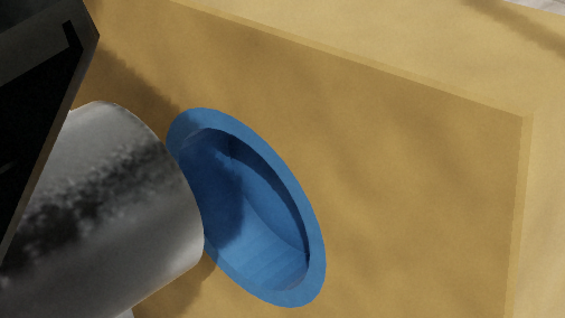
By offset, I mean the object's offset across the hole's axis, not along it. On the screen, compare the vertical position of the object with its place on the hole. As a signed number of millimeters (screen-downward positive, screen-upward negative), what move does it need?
+13 mm
